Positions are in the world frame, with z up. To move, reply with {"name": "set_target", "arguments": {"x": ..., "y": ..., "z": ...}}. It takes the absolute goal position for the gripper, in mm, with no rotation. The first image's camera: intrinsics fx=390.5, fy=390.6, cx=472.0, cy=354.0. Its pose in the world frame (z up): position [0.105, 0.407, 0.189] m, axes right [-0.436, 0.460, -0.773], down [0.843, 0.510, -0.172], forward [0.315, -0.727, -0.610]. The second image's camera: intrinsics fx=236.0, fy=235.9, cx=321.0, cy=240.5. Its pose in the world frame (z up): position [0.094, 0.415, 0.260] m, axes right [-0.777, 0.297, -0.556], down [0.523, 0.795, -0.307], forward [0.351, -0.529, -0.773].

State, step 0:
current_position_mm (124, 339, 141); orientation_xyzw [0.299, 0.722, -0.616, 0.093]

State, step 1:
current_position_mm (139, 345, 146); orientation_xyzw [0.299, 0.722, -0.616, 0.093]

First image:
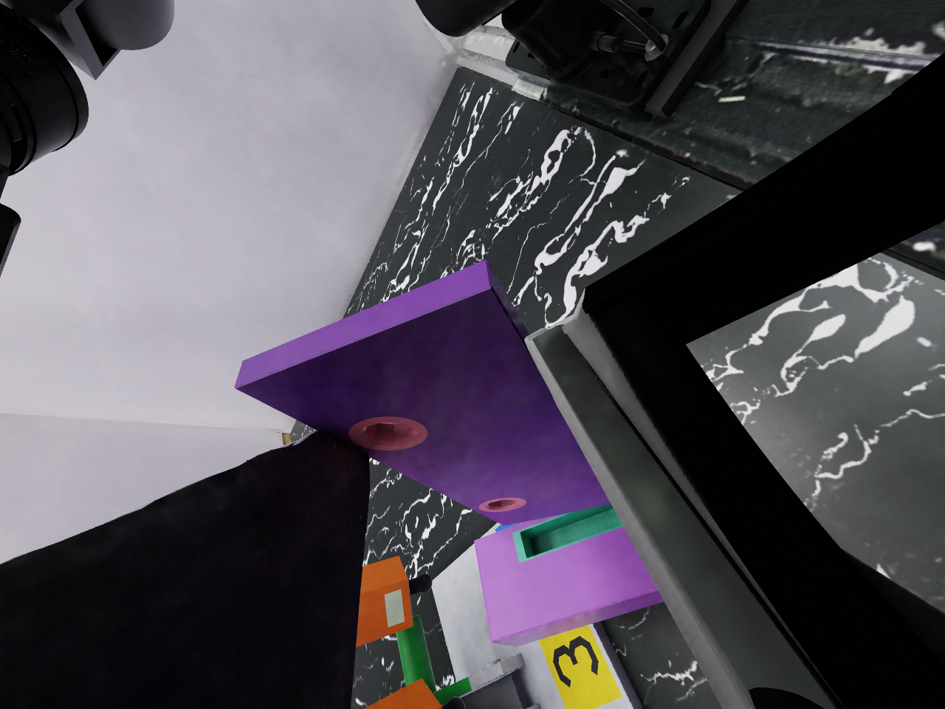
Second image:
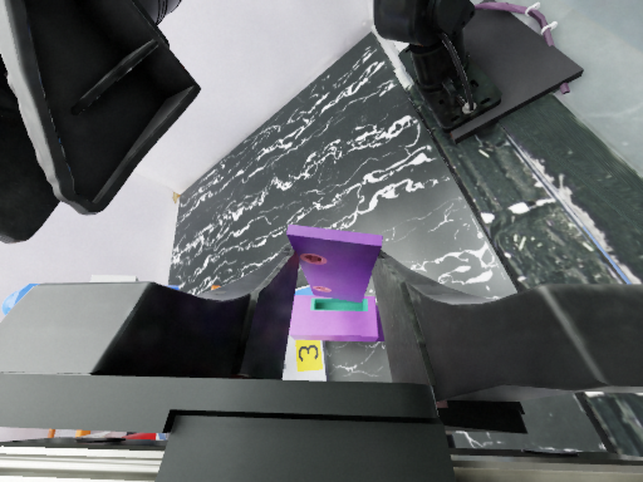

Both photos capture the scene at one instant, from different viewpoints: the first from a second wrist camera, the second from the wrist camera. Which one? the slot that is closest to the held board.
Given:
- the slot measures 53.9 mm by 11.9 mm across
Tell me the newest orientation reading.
[0.299, 0.722, -0.616, 0.093]

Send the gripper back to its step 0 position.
{"name": "set_target", "arguments": {"x": 124, "y": 339, "z": 141}}

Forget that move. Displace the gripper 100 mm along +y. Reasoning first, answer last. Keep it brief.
Now at (139, 345, 146)
Move by (0, 100, 0)
x: 139 + 0 = 139
y: 345 + 100 = 445
z: 146 + 0 = 146
Final answer: {"name": "set_target", "arguments": {"x": 139, "y": 445, "z": 146}}
